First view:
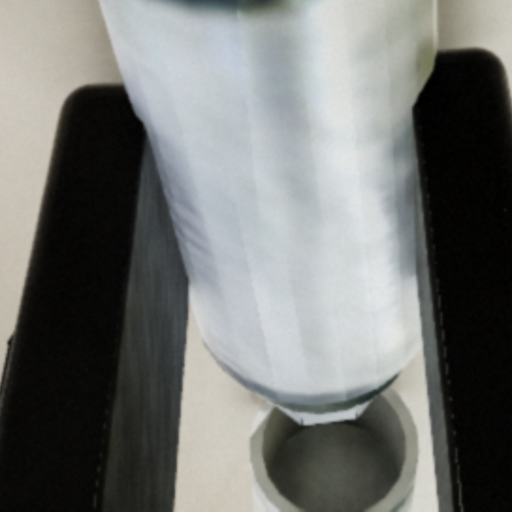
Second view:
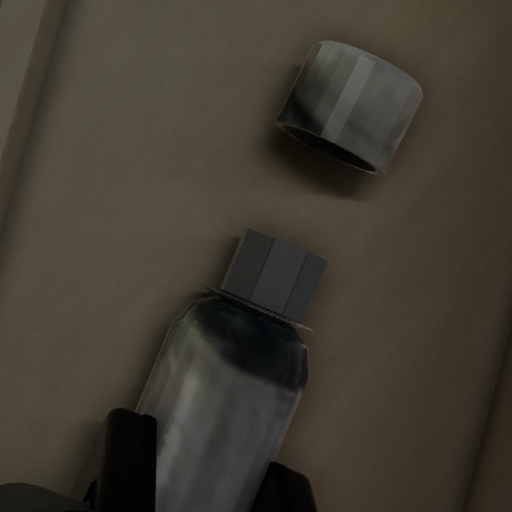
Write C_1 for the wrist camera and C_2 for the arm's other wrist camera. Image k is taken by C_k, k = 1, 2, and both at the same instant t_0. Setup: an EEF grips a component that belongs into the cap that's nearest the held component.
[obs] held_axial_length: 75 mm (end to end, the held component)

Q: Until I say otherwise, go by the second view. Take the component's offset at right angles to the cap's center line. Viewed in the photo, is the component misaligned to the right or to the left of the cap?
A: Right

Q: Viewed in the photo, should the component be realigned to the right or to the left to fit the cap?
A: Left

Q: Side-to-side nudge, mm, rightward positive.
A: -1 mm

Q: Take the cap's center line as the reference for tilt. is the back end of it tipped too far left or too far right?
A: right

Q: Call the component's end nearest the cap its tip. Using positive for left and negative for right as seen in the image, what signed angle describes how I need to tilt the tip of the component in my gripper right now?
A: -4°

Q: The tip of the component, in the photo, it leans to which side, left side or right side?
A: left

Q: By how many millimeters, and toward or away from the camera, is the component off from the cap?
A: 2 mm away from the camera.
